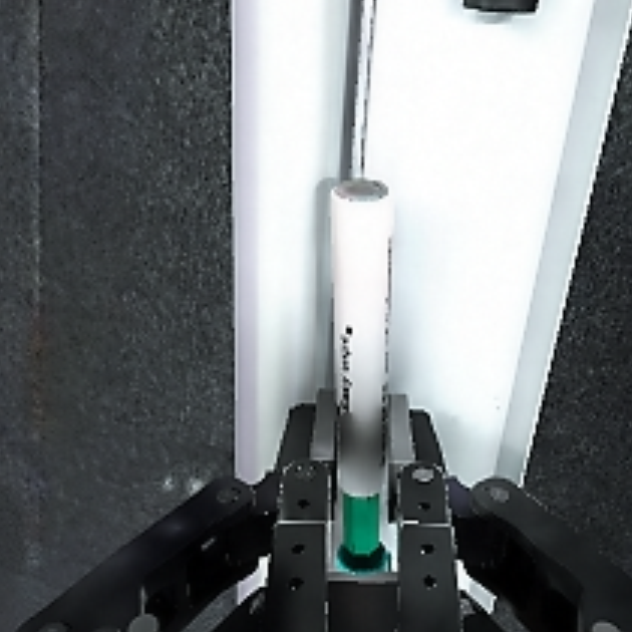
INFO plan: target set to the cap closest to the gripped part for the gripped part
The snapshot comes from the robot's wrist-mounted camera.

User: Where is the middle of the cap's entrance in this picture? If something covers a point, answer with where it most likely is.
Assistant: (362, 553)
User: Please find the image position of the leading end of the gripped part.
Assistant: (361, 539)
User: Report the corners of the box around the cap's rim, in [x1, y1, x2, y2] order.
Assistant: [341, 538, 382, 570]
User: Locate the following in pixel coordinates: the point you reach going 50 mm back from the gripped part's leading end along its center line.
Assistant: (361, 441)
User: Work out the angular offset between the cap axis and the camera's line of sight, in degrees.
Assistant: 45°
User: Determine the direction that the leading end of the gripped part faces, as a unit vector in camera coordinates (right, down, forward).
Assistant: [0.00, 0.84, 0.54]
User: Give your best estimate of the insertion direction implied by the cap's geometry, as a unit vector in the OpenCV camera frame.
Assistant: [0.00, 0.92, 0.40]
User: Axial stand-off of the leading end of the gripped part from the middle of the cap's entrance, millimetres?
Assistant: 3 mm
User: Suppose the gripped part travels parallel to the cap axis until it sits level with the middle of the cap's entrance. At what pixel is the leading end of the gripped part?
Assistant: (361, 545)
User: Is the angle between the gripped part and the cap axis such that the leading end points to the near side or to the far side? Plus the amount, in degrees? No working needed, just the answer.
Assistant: far side, 9°
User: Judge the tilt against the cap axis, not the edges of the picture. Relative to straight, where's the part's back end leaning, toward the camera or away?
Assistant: It's leaning toward the camera.
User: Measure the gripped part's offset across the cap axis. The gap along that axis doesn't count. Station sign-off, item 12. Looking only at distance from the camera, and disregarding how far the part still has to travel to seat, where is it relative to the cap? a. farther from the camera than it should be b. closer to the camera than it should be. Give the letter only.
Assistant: a
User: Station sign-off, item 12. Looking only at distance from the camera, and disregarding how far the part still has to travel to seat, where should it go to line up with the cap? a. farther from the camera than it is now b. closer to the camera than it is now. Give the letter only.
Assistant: b
